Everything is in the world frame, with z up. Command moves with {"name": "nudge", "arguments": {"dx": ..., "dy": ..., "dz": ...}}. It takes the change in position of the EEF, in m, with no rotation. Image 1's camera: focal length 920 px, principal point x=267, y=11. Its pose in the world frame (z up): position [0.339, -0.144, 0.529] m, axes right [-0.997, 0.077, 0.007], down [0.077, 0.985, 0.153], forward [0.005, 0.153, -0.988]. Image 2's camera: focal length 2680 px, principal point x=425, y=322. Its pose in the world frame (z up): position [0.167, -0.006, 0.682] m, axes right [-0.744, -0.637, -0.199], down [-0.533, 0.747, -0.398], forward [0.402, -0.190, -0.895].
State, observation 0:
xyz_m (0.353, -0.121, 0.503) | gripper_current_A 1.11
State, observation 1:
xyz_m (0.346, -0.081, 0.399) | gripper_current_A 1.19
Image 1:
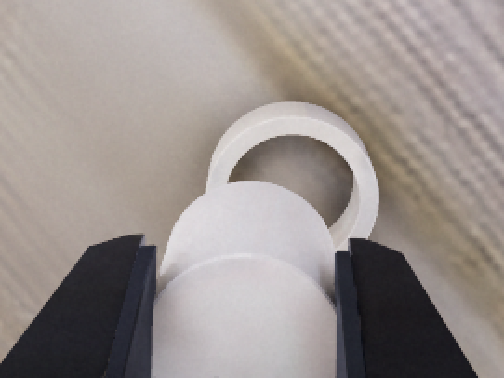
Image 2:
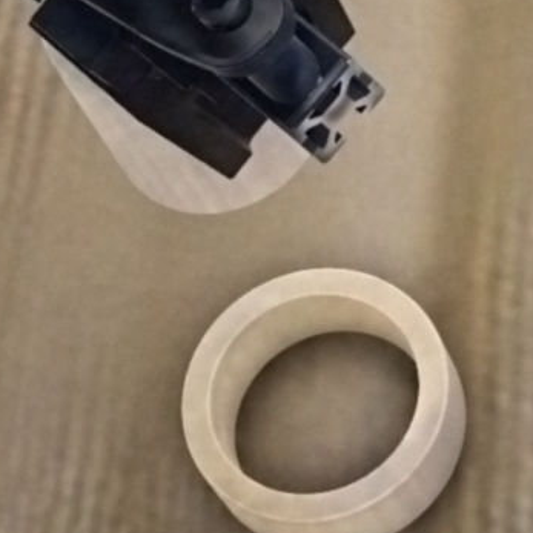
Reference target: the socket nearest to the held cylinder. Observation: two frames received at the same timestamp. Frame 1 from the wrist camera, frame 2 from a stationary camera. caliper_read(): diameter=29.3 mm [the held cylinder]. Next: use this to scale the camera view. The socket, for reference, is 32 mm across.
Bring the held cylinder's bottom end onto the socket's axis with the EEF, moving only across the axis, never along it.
{"name": "nudge", "arguments": {"dx": -0.008, "dy": 0.012, "dz": 0.000}}
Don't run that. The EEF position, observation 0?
(0.353, -0.121, 0.503)
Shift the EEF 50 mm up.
{"name": "nudge", "arguments": {"dx": 0.000, "dy": 0.000, "dz": 0.050}}
